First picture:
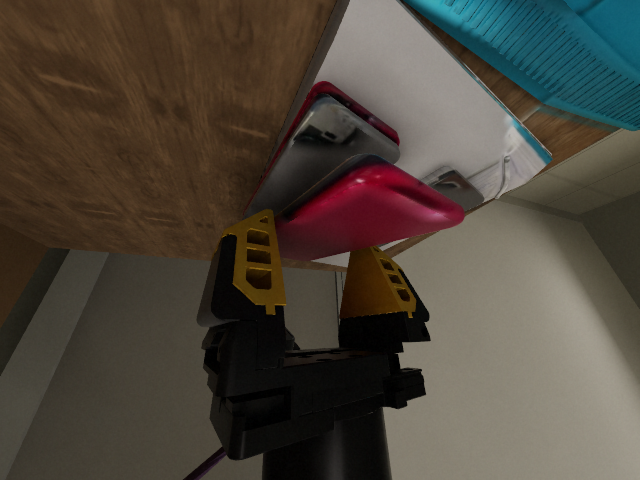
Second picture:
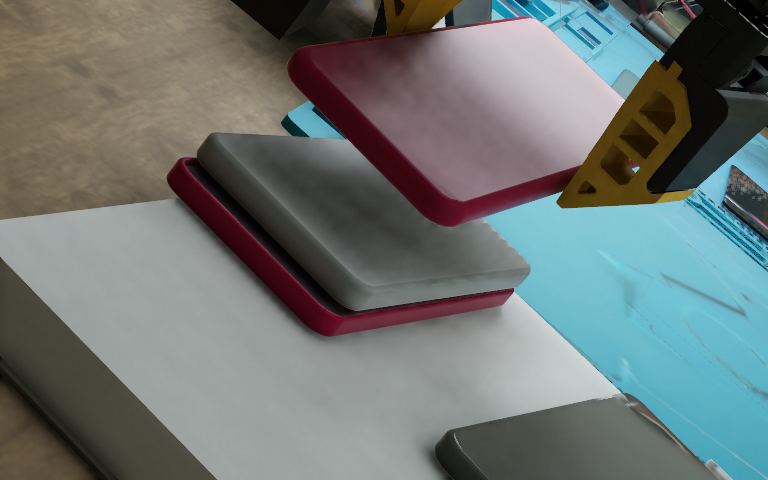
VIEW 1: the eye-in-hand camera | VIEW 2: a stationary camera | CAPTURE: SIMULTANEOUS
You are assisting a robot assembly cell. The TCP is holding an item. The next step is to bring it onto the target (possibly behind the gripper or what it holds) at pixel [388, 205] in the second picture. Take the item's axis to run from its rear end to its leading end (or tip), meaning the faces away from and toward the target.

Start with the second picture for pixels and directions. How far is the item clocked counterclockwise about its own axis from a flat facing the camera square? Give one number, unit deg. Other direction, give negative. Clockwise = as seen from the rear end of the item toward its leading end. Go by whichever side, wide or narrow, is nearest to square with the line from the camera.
-18.1

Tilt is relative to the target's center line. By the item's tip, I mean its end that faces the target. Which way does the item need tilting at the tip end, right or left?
Left

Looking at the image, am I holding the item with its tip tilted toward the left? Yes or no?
No

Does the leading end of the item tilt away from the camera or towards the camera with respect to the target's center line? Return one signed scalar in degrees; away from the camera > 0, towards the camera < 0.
10.7

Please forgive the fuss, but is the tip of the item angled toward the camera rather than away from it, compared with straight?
No

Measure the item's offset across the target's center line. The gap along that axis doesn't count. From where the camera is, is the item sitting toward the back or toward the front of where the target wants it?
back

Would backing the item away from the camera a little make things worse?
Yes
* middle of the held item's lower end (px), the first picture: x=319, y=229
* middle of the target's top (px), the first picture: x=306, y=196
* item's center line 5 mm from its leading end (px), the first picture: x=319, y=236
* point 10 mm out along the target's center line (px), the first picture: x=306, y=206
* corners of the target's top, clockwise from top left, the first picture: x=319, y=97, x=405, y=156, x=301, y=238, x=241, y=223
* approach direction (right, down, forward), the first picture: [-0.02, -0.90, 0.44]
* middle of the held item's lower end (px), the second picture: x=484, y=120
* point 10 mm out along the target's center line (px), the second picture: x=407, y=182
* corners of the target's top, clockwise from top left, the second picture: x=205, y=128, x=404, y=139, x=538, y=269, x=367, y=292
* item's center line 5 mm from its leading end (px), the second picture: x=493, y=108
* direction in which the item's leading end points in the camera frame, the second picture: [-0.53, 0.70, 0.47]
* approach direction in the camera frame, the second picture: [-0.61, 0.73, 0.30]
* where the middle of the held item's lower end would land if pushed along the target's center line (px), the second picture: x=411, y=208
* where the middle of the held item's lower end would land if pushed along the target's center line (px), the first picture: x=318, y=186
